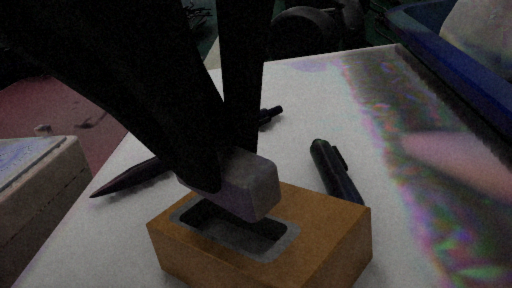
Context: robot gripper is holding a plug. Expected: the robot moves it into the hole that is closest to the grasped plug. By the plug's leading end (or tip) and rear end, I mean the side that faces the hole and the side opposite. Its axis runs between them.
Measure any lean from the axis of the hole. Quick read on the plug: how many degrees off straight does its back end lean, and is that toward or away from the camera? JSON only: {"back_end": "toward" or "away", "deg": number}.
{"back_end": "toward", "deg": 9}

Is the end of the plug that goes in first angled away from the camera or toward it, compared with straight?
away

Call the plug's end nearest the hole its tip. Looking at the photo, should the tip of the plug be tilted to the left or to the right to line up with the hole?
To the left.

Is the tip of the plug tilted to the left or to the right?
The tip is tilted to the right.

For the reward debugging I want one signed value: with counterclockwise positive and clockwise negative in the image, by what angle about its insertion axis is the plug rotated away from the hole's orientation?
-4°

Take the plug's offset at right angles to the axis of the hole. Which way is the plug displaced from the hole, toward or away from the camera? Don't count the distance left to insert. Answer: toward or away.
away

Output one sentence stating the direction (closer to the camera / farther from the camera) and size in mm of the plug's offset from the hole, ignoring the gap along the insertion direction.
The plug is 4 mm farther from the camera.

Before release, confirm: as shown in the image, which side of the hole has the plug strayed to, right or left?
Right

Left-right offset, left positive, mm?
-2 mm

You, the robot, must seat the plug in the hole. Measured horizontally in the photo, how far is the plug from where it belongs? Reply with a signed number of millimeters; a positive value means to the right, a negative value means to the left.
+2 mm
